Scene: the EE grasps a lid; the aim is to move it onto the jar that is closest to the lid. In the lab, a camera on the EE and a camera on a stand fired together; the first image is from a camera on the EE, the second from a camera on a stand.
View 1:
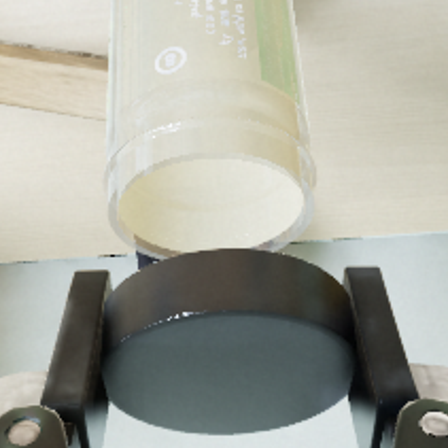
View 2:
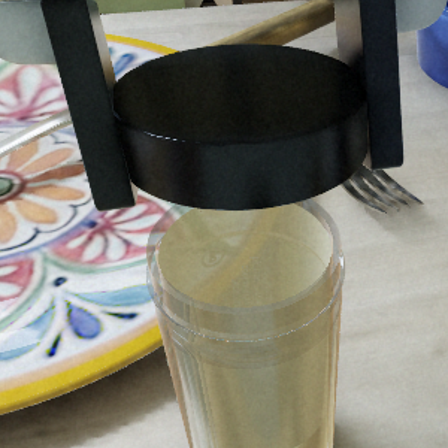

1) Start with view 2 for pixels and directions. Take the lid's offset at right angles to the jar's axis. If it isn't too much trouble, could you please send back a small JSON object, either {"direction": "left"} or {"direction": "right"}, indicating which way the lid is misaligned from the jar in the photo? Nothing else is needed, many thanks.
{"direction": "right"}
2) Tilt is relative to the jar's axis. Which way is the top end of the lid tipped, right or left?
It's tipped left.
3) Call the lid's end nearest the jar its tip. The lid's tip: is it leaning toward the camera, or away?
toward
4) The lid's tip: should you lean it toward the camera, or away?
away
